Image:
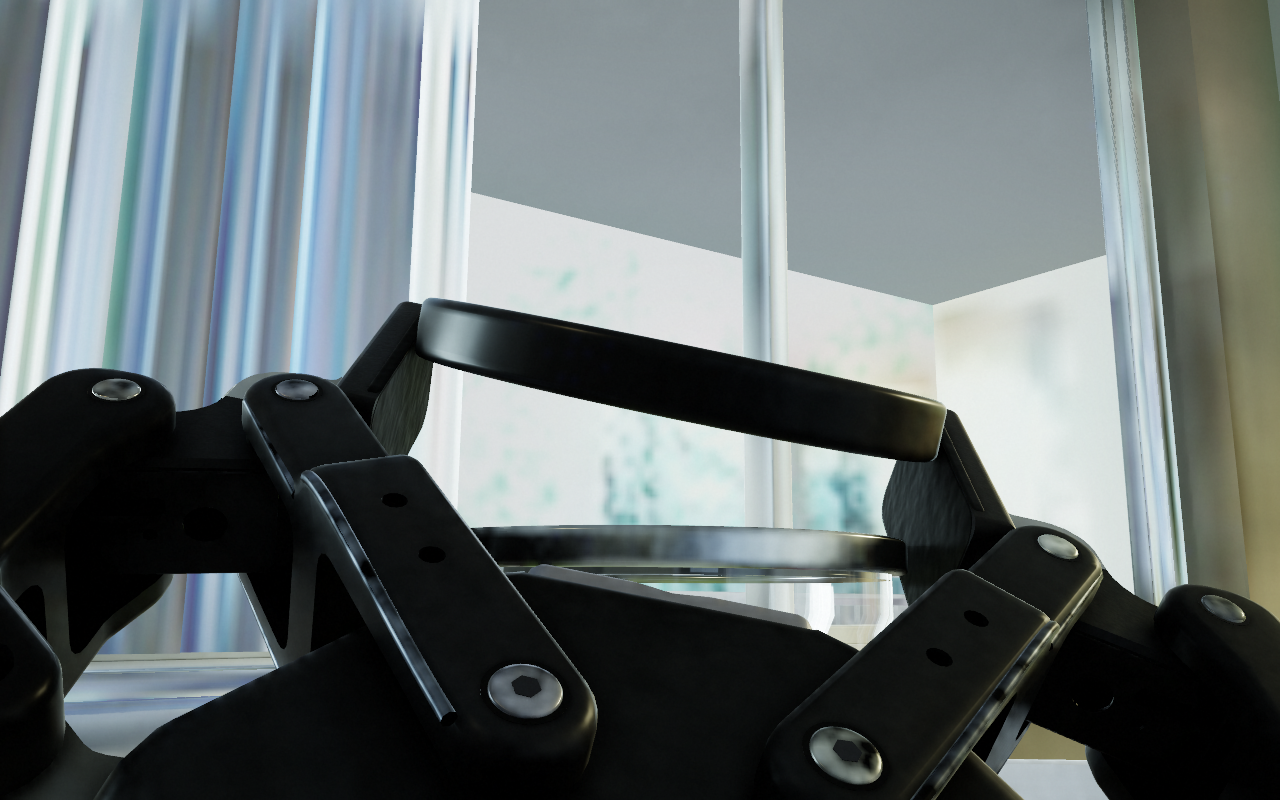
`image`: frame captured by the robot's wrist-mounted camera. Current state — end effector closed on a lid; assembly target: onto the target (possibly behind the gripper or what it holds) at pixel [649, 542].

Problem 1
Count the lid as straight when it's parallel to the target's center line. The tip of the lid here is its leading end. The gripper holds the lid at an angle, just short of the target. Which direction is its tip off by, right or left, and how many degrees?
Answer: Left, 11 degrees

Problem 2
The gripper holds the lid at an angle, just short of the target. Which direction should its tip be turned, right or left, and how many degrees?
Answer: Right, 11 degrees

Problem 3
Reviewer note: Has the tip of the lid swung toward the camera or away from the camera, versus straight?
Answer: The tip has swung 13° away from the camera.

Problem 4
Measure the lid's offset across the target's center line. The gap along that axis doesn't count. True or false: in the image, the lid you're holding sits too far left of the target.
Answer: False
